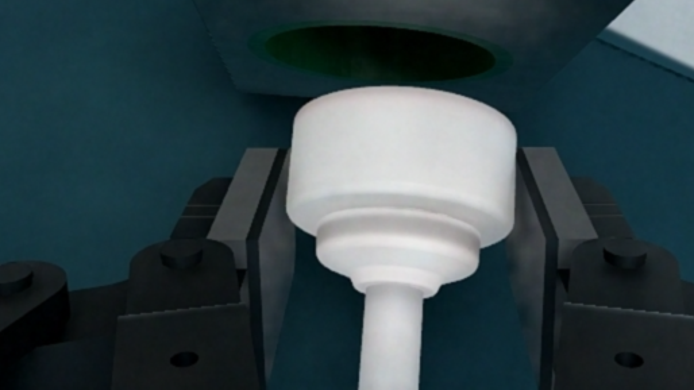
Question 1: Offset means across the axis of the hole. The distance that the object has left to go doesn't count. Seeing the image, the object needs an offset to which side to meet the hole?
The left
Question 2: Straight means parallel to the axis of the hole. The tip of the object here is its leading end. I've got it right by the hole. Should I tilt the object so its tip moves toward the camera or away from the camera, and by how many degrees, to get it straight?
Tip toward the camera, 13°
